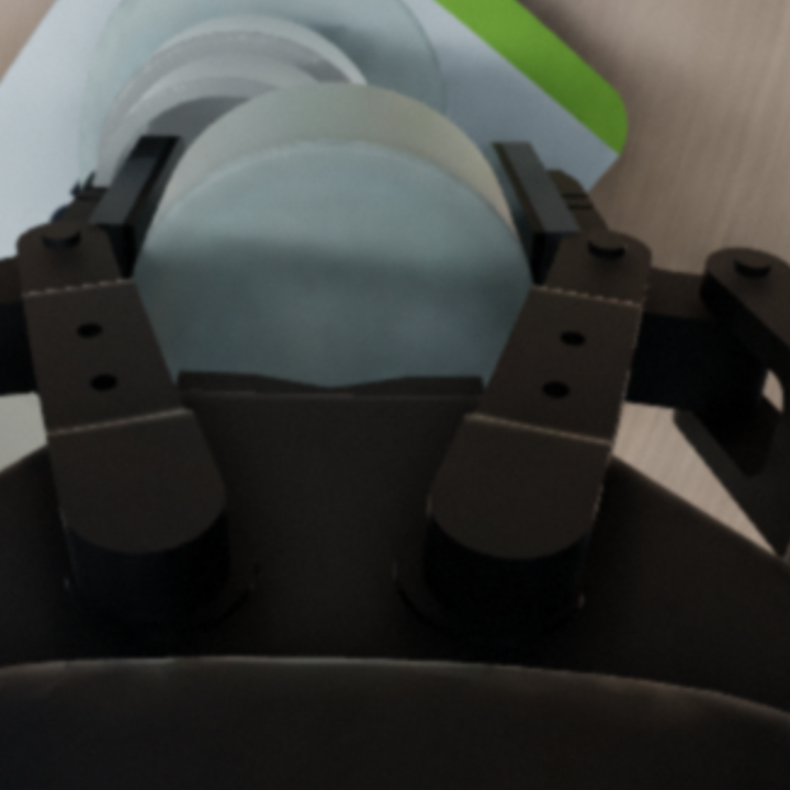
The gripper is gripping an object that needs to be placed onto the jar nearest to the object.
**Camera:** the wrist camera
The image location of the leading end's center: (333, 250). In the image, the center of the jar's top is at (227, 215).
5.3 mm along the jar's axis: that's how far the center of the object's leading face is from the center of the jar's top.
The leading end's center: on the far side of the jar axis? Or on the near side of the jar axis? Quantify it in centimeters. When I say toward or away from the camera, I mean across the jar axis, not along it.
0.05 cm to the far side
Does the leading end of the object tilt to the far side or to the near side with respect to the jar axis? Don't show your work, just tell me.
Near side
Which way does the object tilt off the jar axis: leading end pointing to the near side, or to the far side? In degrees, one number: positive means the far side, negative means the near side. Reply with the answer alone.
-5
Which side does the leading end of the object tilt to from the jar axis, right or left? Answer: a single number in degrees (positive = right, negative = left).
-1
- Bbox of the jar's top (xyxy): [89, 78, 369, 339]
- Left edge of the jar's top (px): (89, 190)
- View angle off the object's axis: 28 degrees
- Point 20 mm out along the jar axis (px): (211, 268)
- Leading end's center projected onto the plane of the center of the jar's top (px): (333, 236)
